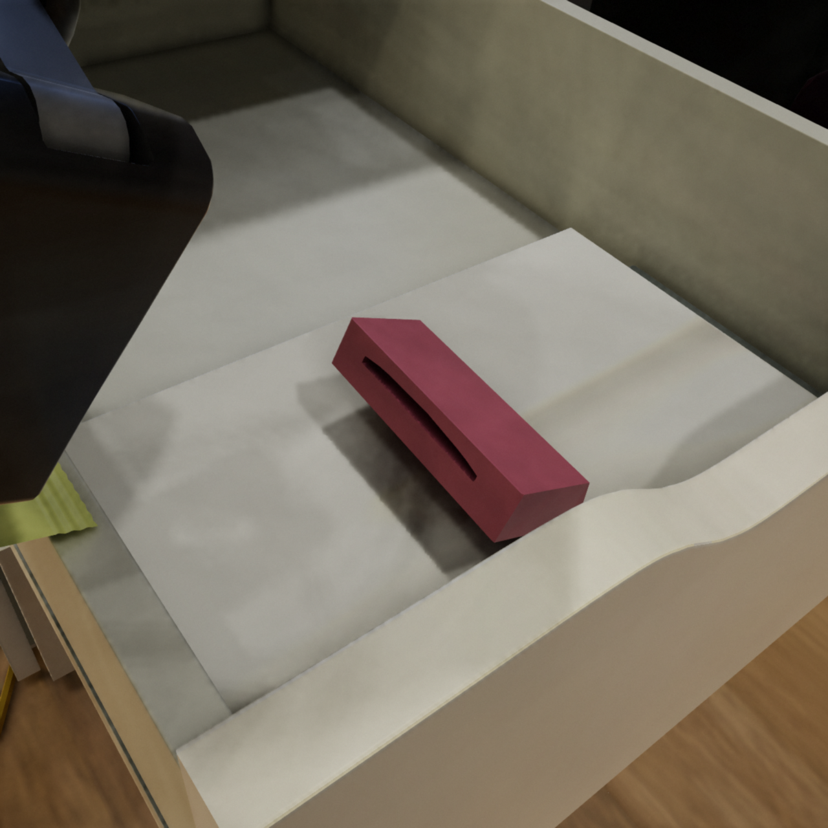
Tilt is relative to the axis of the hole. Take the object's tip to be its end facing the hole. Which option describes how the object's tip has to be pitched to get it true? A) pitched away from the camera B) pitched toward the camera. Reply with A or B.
B
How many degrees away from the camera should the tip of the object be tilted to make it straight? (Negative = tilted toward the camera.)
-3°
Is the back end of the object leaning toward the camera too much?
Yes
